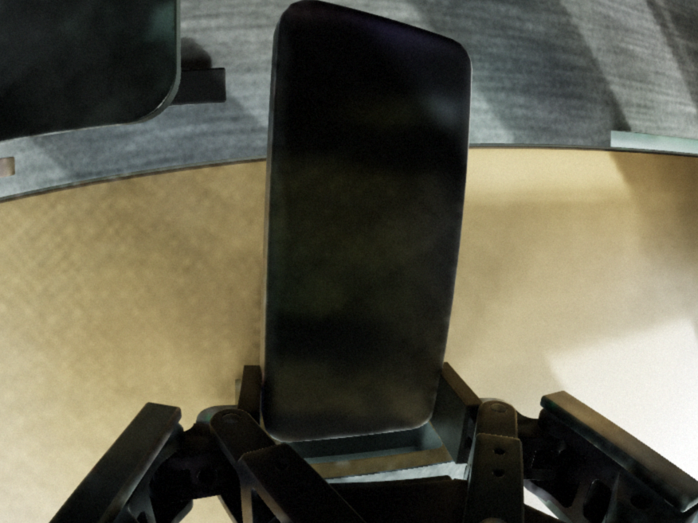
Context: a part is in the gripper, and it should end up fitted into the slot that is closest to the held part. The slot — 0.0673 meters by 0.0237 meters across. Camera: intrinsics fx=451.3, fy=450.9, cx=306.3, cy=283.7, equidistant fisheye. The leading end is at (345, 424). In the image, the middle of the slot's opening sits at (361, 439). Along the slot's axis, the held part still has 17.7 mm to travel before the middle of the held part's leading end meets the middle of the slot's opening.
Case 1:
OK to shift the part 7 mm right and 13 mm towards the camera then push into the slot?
No. That move goes the wrong way. Move the part 7 mm right and 13 mm away from the camera. Then push it straight in.
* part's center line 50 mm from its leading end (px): (356, 300)
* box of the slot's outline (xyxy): [278, 415, 444, 465]
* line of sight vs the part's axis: 53.5°
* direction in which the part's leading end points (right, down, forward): [-0.04, 0.94, 0.33]
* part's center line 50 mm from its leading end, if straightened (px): (352, 300)
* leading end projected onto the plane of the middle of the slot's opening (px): (342, 458)
